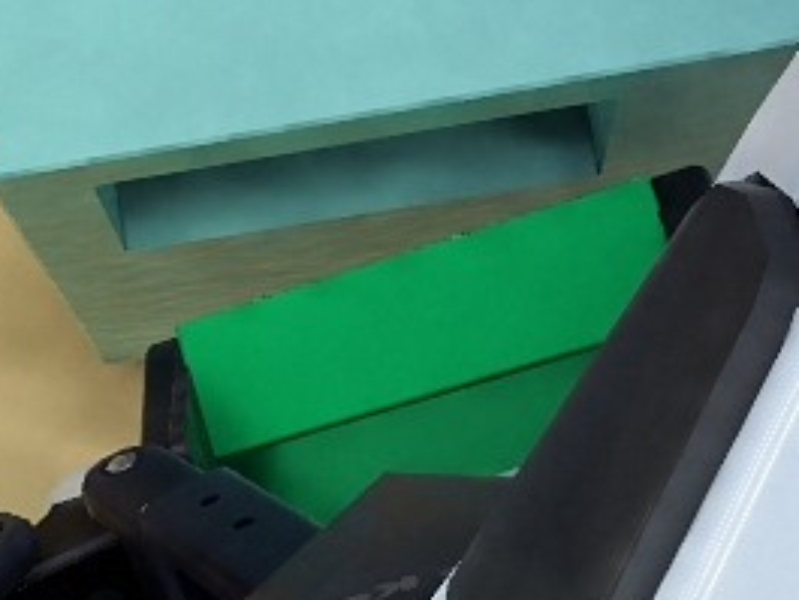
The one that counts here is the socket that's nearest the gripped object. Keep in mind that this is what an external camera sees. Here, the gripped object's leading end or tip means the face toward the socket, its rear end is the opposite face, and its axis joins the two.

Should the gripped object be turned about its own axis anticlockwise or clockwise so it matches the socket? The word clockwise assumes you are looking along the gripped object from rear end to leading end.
clockwise

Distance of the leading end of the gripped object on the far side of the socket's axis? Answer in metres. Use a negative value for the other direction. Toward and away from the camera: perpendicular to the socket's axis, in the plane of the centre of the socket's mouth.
+0.008

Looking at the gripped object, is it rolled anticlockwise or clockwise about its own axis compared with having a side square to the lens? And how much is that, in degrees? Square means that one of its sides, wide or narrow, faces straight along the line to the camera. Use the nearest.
anticlockwise, 4 deg

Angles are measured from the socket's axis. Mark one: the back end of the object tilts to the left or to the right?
right

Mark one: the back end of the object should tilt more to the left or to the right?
left

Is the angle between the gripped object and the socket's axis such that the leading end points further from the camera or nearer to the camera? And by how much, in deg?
further, 3 deg

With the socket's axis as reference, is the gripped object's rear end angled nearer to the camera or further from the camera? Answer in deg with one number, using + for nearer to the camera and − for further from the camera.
+3
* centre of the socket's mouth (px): (354, 180)
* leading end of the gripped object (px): (421, 282)
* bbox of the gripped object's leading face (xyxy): [172, 174, 663, 376]
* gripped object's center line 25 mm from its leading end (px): (476, 457)
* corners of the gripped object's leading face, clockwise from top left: (172, 325), (647, 174), (663, 240), (226, 376)
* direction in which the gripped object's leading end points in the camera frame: [-0.20, -0.91, 0.36]
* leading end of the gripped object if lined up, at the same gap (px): (370, 276)
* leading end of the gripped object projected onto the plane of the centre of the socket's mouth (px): (404, 189)
